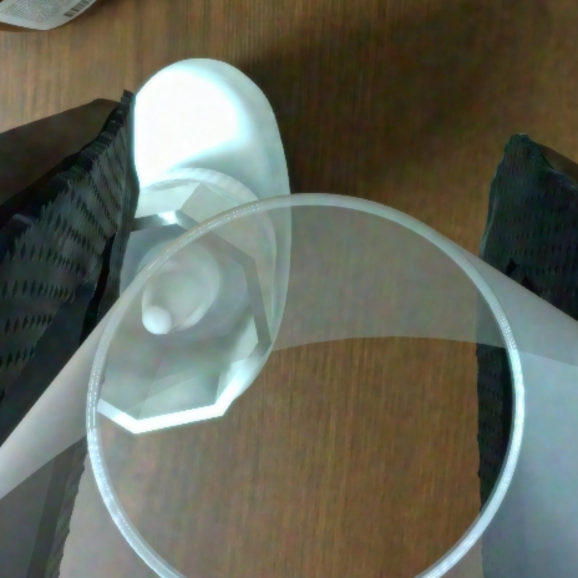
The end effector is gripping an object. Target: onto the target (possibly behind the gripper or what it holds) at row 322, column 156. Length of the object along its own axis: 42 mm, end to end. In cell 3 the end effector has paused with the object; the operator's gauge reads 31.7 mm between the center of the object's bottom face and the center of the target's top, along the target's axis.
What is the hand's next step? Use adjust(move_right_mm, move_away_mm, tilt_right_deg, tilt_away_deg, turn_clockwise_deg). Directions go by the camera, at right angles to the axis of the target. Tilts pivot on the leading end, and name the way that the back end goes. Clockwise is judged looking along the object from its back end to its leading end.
adjust(-14.5, 6.0, 0, 3, 0)

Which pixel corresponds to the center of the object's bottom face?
(311, 411)

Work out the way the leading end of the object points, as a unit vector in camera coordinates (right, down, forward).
[-0.09, -0.06, 0.99]

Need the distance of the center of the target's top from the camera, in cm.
8.8 cm

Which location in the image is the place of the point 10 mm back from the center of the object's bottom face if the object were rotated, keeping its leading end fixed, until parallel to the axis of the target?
(320, 482)

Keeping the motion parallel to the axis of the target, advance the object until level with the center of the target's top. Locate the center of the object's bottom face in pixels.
(296, 295)
